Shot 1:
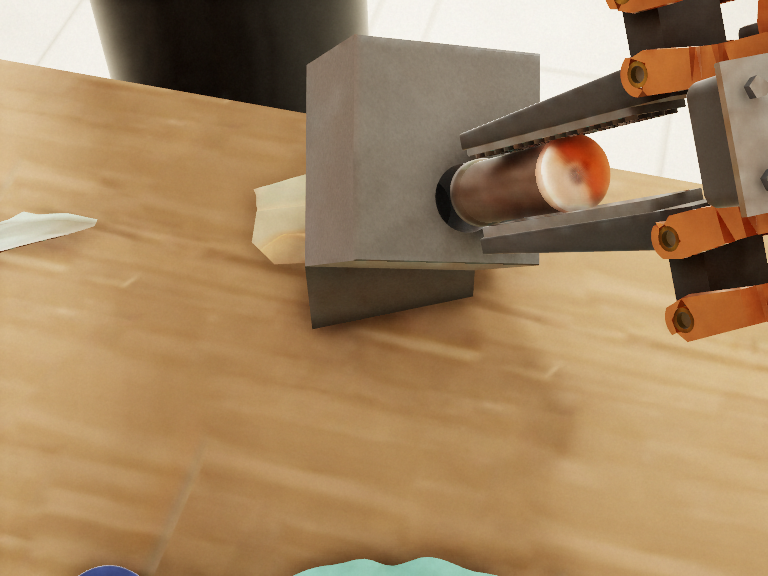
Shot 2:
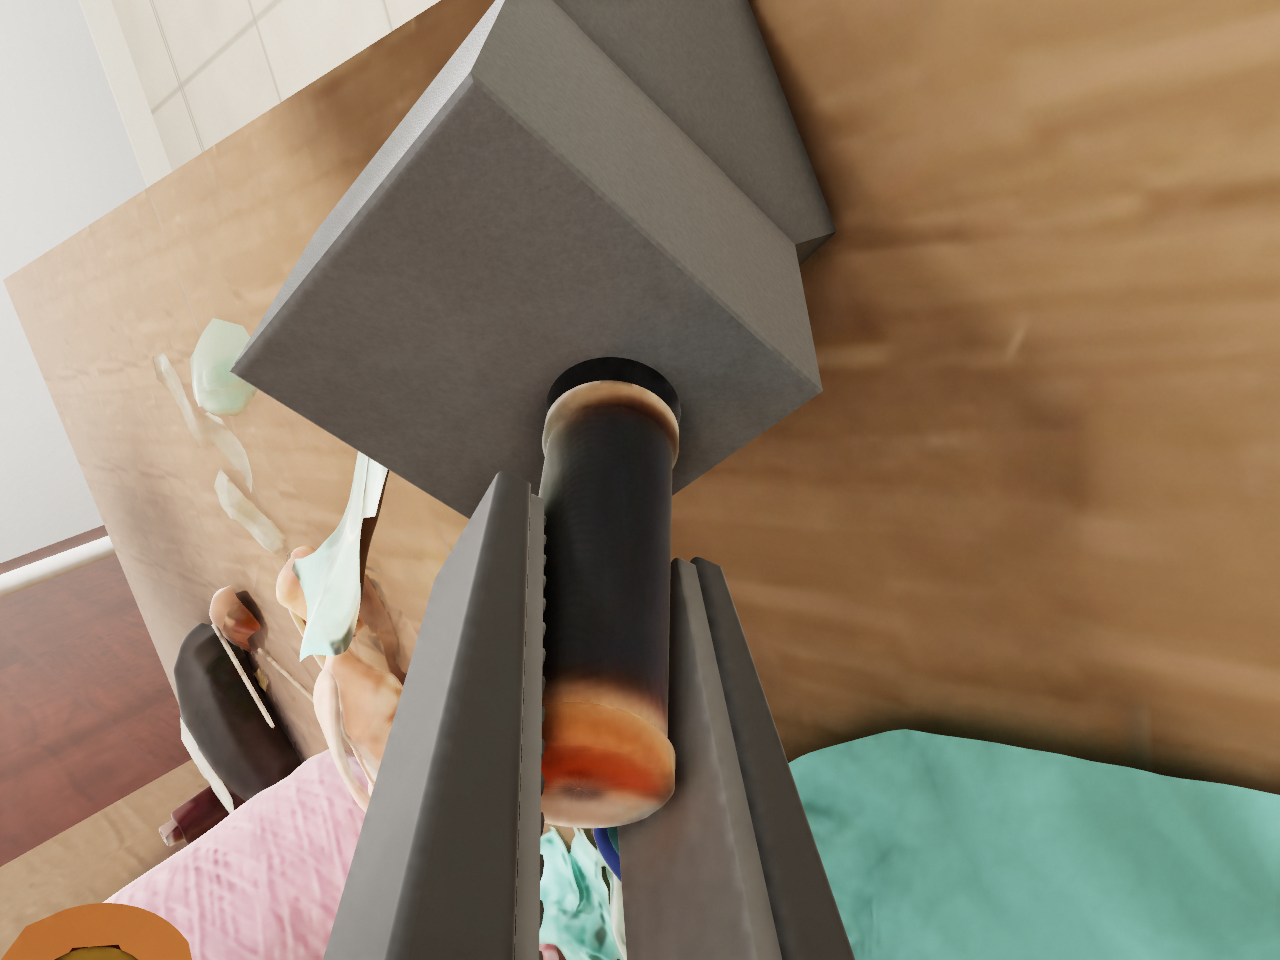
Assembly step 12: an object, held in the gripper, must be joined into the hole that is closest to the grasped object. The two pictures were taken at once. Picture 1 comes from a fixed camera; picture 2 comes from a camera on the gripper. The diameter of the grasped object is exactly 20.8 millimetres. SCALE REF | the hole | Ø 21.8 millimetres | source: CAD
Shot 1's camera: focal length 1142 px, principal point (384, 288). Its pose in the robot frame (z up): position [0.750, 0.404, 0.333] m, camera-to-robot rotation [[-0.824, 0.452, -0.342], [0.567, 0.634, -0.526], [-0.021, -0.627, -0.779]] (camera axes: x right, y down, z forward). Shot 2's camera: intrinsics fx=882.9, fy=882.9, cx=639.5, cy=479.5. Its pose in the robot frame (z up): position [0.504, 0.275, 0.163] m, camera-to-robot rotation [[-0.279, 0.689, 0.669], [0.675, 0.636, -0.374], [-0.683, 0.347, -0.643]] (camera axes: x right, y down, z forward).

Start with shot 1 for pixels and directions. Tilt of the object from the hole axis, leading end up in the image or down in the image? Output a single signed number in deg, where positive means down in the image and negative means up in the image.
0
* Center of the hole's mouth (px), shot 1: (466, 198)

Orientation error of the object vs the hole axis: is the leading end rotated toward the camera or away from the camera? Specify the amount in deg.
Away, 1 degree

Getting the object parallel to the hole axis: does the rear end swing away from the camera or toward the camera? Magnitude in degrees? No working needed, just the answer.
Away, 1 degree
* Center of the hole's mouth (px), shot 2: (613, 412)
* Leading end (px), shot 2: (611, 431)

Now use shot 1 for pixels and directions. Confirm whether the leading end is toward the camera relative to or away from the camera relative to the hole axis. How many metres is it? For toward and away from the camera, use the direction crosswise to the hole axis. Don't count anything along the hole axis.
Away, 0.001 m

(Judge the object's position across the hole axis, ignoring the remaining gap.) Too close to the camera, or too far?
Too far.
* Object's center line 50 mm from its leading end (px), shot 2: (585, 718)
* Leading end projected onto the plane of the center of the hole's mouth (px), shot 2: (614, 404)
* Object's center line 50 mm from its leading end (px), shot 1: (561, 176)
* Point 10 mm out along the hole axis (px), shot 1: (481, 195)
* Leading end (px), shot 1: (479, 193)
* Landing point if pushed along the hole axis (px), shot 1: (470, 195)
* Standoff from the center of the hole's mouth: 0.006 m

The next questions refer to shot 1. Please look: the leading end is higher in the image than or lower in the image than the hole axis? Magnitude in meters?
Higher, 0.001 m

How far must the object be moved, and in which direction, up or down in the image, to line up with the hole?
1 mm down
